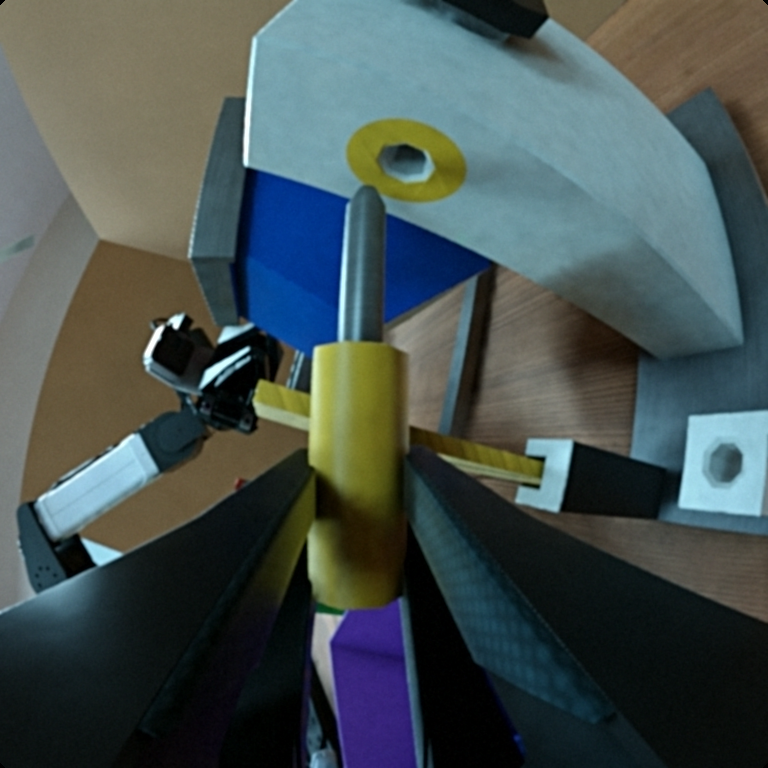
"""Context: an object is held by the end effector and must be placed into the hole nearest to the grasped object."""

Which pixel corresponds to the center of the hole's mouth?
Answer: (405, 164)
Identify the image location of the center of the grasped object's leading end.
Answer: (367, 189)
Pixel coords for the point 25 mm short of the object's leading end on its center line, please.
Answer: (362, 295)
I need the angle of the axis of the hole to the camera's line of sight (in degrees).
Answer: 46
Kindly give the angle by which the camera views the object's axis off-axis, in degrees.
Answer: 50
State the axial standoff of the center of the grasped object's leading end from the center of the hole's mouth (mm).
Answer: 6.5
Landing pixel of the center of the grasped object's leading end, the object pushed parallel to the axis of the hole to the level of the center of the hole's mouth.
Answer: (374, 169)
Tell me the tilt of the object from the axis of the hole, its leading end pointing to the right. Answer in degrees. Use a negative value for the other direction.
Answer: -12
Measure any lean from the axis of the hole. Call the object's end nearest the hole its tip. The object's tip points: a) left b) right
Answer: a
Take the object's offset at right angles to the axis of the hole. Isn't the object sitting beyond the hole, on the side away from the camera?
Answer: Yes
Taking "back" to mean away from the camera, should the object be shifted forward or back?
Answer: forward
